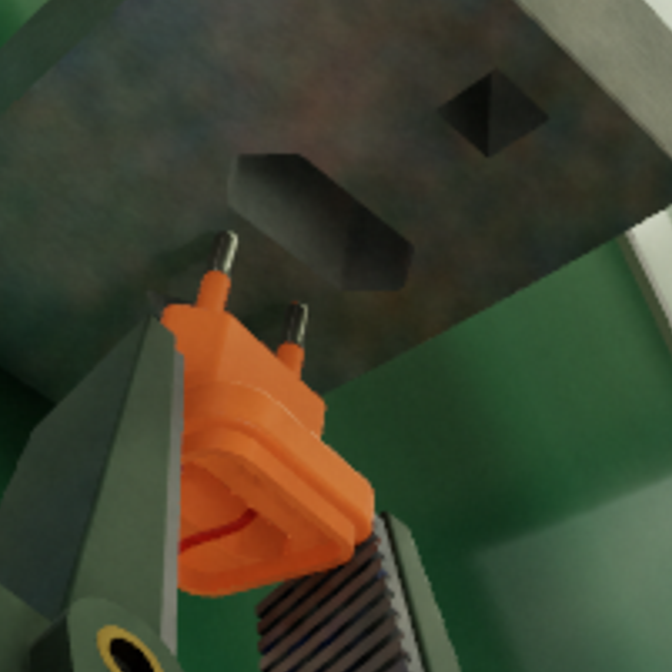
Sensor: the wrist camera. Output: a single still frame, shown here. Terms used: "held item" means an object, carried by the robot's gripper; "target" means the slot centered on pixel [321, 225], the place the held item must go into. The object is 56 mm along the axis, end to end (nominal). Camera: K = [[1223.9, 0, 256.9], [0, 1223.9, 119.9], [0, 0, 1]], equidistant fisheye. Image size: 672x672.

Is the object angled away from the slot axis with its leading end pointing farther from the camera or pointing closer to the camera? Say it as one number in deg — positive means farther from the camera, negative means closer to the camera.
1
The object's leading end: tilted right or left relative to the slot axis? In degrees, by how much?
left, 1 degree
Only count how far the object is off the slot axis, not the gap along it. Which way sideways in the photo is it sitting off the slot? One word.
left
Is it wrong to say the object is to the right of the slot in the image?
Yes
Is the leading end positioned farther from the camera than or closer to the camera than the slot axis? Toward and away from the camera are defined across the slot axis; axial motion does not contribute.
farther
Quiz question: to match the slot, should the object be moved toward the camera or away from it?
Toward it
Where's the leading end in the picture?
(263, 273)
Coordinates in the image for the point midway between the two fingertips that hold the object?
(224, 495)
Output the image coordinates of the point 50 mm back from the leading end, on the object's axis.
(204, 556)
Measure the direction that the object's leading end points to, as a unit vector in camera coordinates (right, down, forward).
[0.15, -0.62, 0.77]
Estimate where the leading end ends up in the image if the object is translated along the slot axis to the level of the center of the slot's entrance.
(265, 263)
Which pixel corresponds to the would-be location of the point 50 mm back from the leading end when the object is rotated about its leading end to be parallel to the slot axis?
(199, 560)
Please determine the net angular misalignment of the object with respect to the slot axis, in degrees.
2 degrees
